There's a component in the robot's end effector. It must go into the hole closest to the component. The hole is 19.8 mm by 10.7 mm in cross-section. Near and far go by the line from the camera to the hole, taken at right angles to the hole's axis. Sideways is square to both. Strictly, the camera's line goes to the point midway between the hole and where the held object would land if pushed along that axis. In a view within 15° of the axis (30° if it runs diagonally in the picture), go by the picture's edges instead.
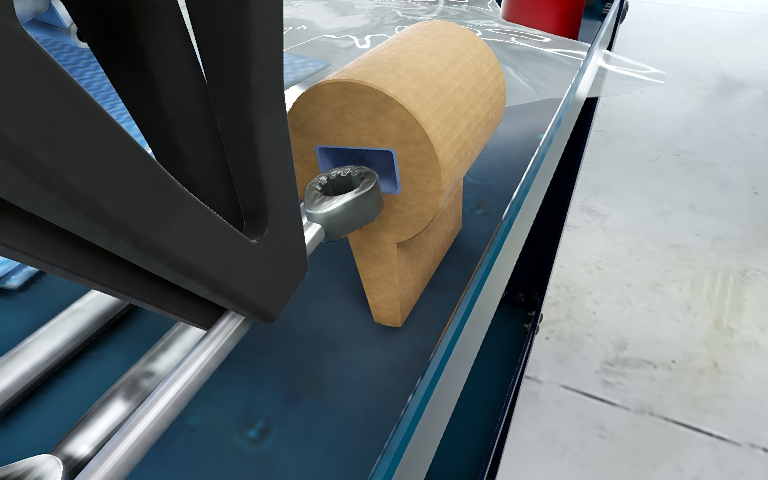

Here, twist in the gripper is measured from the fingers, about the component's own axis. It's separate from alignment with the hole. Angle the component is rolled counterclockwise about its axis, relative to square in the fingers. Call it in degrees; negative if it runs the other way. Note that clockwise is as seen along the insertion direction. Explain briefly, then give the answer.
Across its leading end, its midline runs from [356, 163] to [364, 193]
Square in the fingers, that would run from [354, 163] to [366, 193]
So it's rolled about 8° clockwise
=> -8
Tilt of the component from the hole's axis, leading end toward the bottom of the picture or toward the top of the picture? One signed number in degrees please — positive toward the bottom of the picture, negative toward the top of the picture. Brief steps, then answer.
Leading end at [360, 178]
50 mm back along its center line: [233, 329]
If it were straight, that would be at [225, 313]
The difference has a component of 17.7 px toward the bottom of the picture
At about 5.97 px/mm, that's 17.7 / 5.97 = 3.0 mm
Its back end leans asin(3.0 / 50) = 3° that way, so its leading end points toward the top of the picture
=> -3
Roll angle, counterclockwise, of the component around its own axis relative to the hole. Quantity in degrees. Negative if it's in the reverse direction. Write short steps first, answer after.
Across its leading end, its midline runs from [356, 163] to [364, 193]
Matched to the hole, that would run from [357, 163] to [364, 193]
So it's rolled about 2° counterclockwise
=> 2
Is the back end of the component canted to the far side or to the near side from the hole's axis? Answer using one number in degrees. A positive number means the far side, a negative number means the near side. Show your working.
If it were straight, the component would be seen about 39° from end-on
It's seen about 42° from end-on
Its back end leans 42 - 39 = 3° to the far side, so its leading end points to the near side
=> 3
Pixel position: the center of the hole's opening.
[357, 169]
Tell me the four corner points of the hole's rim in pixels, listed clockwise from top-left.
[317, 147], [392, 150], [398, 192], [326, 186]
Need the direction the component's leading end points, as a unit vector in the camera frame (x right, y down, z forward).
[0.40, -0.59, 0.70]
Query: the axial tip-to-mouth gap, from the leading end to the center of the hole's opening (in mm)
1.2 mm
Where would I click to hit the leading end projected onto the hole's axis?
[355, 171]
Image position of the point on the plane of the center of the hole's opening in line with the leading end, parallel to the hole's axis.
[363, 176]
